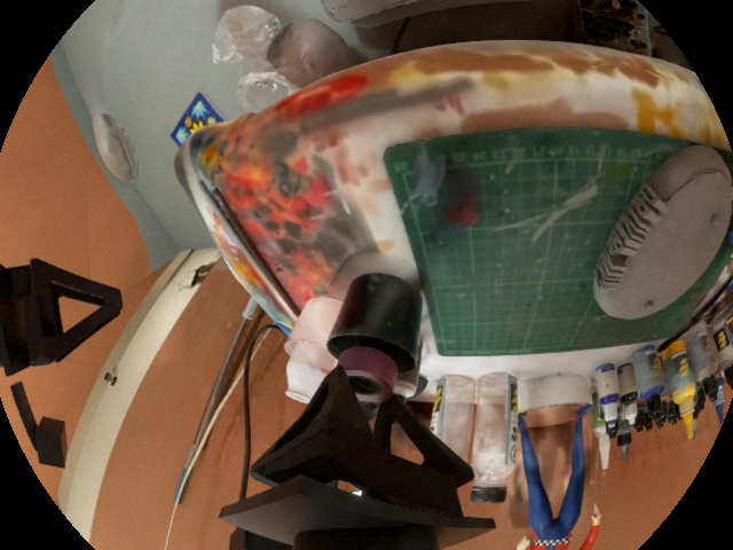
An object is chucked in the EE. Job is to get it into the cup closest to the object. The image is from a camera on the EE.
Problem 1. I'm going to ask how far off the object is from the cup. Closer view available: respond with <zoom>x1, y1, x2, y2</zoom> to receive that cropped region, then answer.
<zoom>270, 290, 440, 460</zoom>
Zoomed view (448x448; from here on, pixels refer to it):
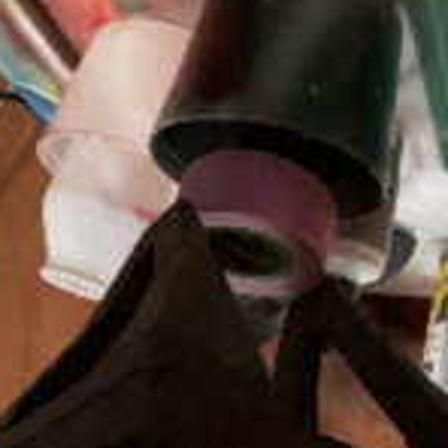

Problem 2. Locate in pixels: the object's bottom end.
(259, 199)

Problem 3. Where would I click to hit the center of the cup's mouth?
(264, 178)

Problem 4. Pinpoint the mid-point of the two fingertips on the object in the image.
(242, 255)

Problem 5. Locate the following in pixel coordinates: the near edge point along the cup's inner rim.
(277, 126)

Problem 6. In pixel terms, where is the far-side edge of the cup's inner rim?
(255, 215)

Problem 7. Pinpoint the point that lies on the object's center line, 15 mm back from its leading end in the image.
(245, 246)

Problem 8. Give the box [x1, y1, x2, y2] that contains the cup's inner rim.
[152, 118, 382, 223]

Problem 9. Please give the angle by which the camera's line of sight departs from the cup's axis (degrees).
67.4 degrees

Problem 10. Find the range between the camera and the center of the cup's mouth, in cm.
19.0 cm

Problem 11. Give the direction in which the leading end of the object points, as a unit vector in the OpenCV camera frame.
[0.23, -0.58, 0.78]

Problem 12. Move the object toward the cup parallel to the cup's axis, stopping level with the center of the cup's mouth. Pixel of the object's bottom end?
(264, 178)

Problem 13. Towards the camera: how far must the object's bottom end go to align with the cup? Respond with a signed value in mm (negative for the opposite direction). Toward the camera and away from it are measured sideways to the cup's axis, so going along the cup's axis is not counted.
+0.3

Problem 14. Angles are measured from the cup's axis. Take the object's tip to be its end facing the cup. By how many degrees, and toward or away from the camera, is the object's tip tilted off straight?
12.5 degrees, away from the camera.

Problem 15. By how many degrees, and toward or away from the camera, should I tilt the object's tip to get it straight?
12.5 degrees, toward the camera.
